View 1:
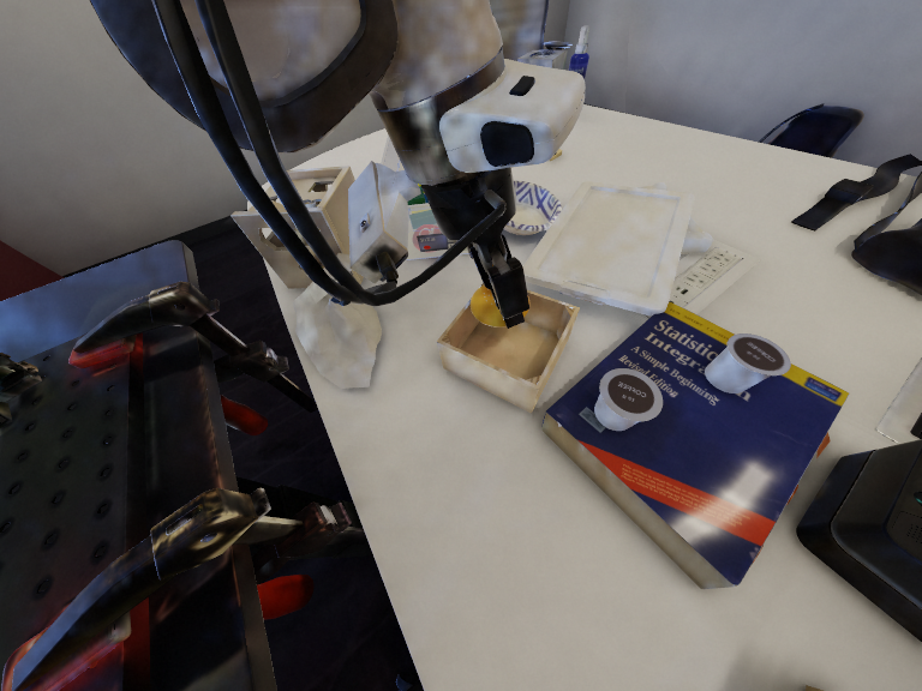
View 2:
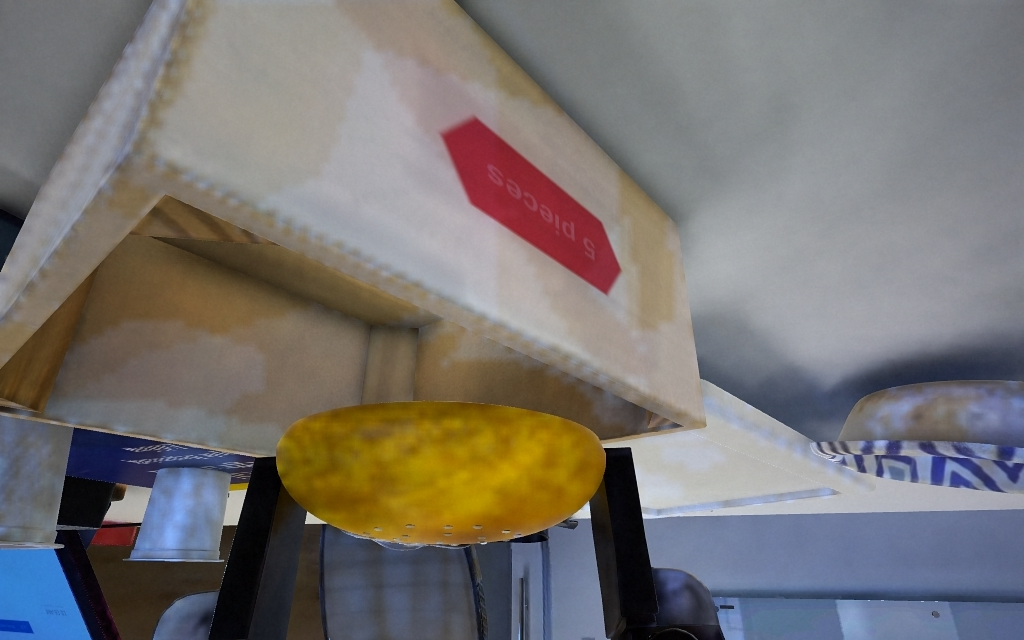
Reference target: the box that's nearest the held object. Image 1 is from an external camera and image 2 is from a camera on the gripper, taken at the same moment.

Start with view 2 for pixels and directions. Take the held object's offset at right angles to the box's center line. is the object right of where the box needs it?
yes

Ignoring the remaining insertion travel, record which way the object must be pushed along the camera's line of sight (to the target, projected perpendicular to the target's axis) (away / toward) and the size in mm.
Away, 8.0 mm

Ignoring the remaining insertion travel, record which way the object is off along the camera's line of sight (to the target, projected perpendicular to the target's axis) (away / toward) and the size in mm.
Toward, 8.0 mm
